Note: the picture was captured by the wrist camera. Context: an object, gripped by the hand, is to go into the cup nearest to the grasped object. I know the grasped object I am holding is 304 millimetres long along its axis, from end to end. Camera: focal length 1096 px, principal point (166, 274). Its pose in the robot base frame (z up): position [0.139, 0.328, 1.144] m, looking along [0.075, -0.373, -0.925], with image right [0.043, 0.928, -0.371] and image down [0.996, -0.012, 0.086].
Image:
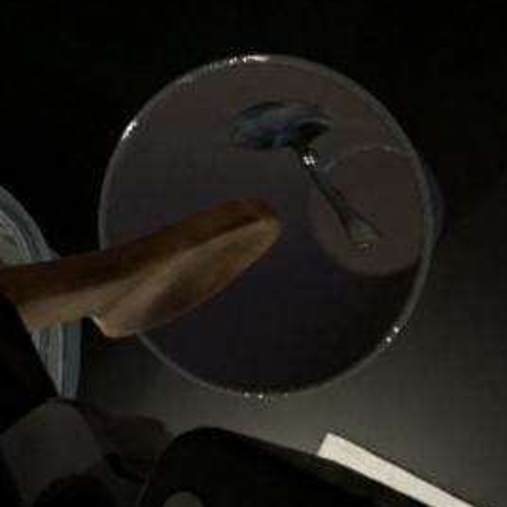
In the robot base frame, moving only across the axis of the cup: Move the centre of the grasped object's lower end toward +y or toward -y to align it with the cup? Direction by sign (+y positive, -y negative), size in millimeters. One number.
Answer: 5.5
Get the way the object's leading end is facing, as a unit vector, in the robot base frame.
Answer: [0.01, -0.06, -1.00]
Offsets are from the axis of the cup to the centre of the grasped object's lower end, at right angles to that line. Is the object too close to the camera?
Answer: No.
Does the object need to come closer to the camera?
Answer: Yes.
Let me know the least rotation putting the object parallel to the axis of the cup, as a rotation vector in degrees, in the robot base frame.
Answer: [4, 1, 0]
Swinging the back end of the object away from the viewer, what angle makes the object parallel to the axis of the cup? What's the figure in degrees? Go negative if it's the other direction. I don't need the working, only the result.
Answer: 3.7
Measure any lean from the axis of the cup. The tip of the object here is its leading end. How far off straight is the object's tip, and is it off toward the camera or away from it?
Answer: 3.7°, away from the camera
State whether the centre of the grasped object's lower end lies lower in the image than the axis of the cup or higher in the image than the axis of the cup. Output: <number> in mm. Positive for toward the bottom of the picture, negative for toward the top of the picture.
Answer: 7.9
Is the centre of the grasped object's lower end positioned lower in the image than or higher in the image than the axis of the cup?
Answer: Lower
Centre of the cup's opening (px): (254, 228)
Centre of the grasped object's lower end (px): (235, 261)
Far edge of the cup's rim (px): (105, 259)
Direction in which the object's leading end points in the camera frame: [0.31, -0.07, 0.95]
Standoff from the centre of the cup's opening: 1.1 mm
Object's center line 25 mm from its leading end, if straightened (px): (205, 268)
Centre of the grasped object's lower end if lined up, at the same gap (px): (252, 229)
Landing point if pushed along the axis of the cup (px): (236, 261)
